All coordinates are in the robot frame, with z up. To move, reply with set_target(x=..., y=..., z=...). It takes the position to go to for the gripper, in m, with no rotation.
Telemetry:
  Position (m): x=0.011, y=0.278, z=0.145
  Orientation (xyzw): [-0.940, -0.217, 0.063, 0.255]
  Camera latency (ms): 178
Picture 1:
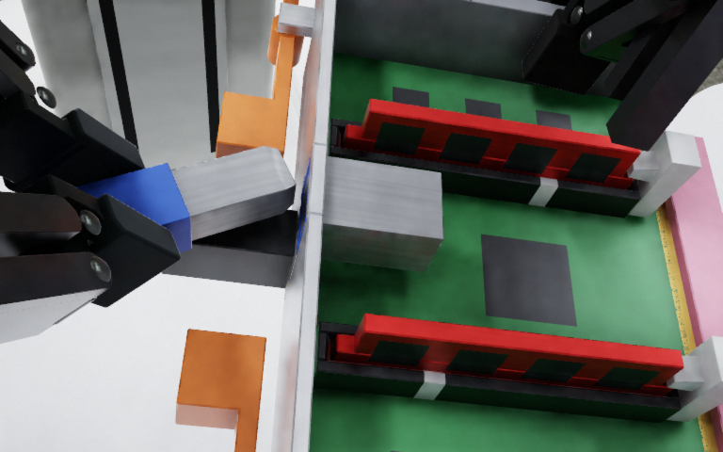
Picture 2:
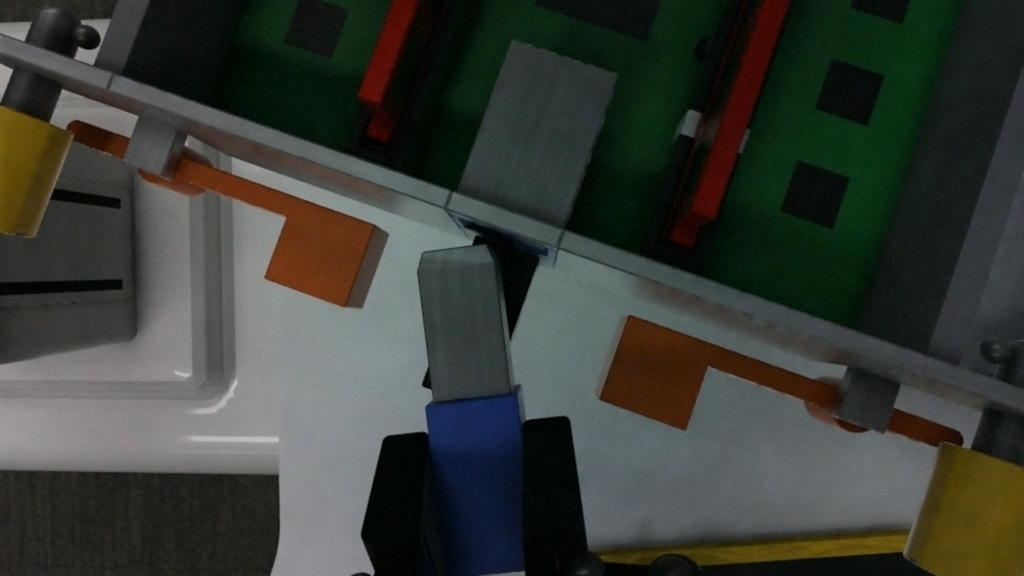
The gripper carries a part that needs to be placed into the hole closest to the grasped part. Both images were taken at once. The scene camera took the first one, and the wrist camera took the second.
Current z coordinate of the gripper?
0.145
